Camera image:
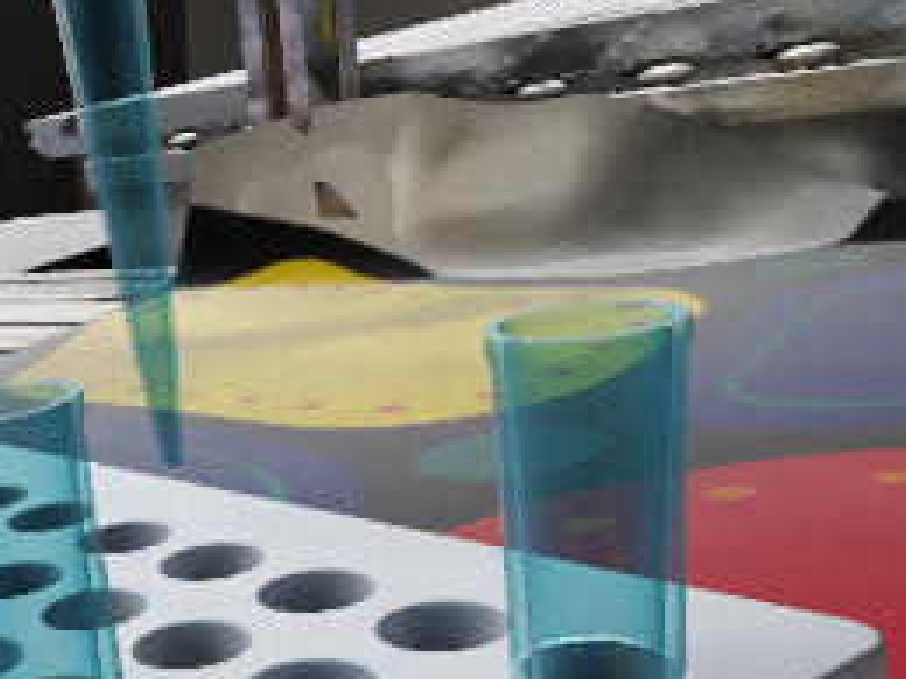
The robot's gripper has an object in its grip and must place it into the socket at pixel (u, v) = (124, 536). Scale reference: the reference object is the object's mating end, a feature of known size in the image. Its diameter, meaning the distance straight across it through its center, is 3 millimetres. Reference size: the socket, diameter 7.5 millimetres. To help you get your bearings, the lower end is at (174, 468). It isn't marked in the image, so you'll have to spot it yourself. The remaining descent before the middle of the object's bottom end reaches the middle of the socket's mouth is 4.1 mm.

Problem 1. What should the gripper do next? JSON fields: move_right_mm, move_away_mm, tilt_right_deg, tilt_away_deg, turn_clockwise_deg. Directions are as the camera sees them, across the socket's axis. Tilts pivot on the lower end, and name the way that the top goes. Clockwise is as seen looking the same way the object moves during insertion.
{"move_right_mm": -4.7, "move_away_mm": -2.8, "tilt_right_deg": 0, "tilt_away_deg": 0, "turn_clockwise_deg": 0}

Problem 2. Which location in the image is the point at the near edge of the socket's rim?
(126, 551)

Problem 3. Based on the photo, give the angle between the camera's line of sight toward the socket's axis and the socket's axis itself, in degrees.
71
